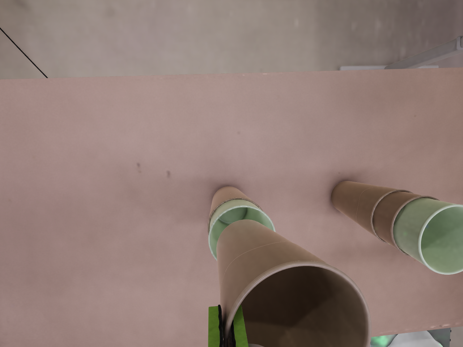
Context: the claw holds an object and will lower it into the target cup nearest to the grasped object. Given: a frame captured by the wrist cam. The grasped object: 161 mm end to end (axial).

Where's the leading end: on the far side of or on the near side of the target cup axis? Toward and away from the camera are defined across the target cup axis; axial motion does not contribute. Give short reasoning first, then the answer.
Leading end at (244, 247), target cup at (242, 238)
Gap along the axis ≈ 37.1 mm
Pushed straight in, it lands at (240, 235)
Its miss has a component of 3.6 px to the near side
Scale that way ≈ 0.73 px/mm
Offset = 3.6 / 0.73 = 4.9 mm
So: near side
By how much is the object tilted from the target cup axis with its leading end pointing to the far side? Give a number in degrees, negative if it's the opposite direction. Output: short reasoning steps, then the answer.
If it were straight, the object would be seen about 24° from end-on
It's seen about 22° from end-on
Its back end leans 24 - 22 = 2° to the near side, so its leading end points to the far side
So: 2
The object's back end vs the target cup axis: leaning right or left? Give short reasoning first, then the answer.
Leading end at (244, 247)
50 mm back along its center line: (255, 264)
If it were straight, that would be at (252, 267)
The difference has a component of 4.1 px right
At about 1.02 px/mm, that's 4.1 / 1.02 = 4.0 mm
Its back end leans asin(4.0 / 50) = 5° that way, so its leading end points left
So: right
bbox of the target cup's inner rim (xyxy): [210, 207, 274, 269]
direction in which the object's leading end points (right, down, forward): [-0.16, -0.05, 0.99]
